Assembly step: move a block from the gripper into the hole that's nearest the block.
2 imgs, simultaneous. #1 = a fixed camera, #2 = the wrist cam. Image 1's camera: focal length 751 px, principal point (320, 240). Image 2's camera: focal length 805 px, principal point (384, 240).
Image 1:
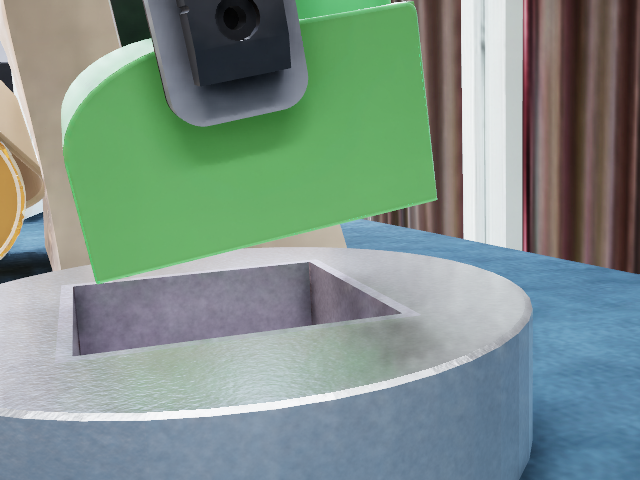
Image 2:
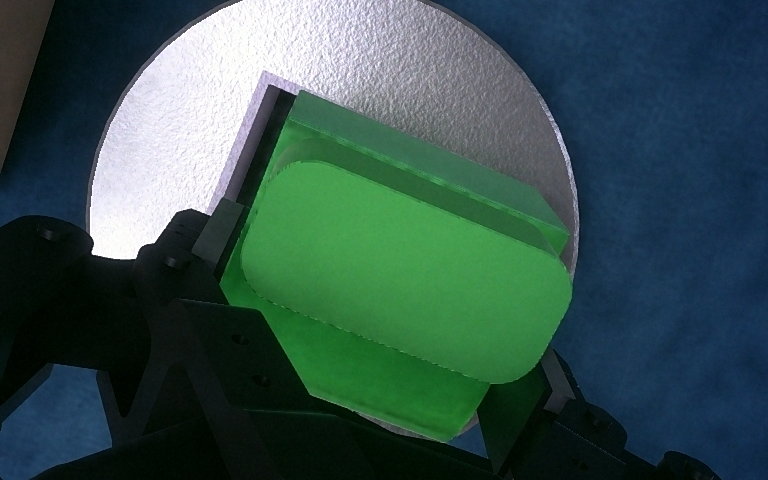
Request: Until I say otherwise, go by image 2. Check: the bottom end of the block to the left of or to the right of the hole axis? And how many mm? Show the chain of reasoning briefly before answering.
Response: Leading end at (370, 251), hole at (331, 235)
Gap along the axis ≈ 22.4 mm
Pushed straight in, it lands at (373, 238)
Its miss has a component of 41.9 px to the right
Scale that way ≈ 3.57 px/mm
Offset = 41.9 / 3.57 = 11.7 mm
Answer: 11.7 mm right
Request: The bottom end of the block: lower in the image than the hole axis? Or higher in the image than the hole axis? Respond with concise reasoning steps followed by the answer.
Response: Leading end at (370, 251), hole at (331, 235)
Gap along the axis ≈ 22.4 mm
Pushed straight in, it lands at (373, 238)
Its miss has a component of 3.2 px toward the bottom of the picture
Scale that way ≈ 3.53 px/mm
Offset = 3.2 / 3.53 = 0.9 mm
Answer: Lower
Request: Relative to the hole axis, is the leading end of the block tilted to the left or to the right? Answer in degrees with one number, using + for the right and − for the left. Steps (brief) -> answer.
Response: Leading end at (370, 251)
50 mm back along its center line: (374, 339)
If it were straight, that would be at (362, 294)
The difference has a component of 11.3 px to the right
At about 5.19 px/mm, that's 11.3 / 5.19 = 2.2 mm
Its rear end leans asin(2.2 / 50) = 3° that way, so its leading end points to the left
Answer: -3
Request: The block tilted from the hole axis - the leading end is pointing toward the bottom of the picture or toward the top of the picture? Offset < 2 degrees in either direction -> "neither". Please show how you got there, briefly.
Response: Leading end at (370, 251)
50 mm back along its center line: (374, 339)
If it were straight, that would be at (362, 294)
The difference has a component of 46.0 px toward the bottom of the picture
At about 5.06 px/mm, that's 46.0 / 5.06 = 9.1 mm
Its rear end leans asin(9.1 / 50) = 10° that way, so its leading end points toward the top of the picture
Answer: Up
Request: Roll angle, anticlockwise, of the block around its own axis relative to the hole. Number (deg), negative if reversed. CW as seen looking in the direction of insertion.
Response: 0
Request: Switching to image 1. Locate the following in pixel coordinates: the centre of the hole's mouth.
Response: (218, 298)
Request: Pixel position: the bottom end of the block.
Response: (238, 204)
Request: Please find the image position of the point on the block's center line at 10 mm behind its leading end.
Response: (229, 158)
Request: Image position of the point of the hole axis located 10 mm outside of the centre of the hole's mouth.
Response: (215, 255)
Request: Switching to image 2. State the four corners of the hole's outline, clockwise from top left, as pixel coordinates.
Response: (268, 83), (481, 176), (390, 379), (184, 293)
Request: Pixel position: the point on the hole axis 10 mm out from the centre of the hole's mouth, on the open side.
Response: (328, 240)
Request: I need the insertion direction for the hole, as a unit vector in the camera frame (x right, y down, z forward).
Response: [0.01, -0.15, 0.99]
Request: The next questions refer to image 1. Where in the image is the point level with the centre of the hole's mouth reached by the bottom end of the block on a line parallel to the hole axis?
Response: (245, 307)
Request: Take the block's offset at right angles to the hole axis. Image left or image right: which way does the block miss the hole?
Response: Image right
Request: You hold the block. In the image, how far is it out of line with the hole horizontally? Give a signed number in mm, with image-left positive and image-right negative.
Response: -5.8 mm
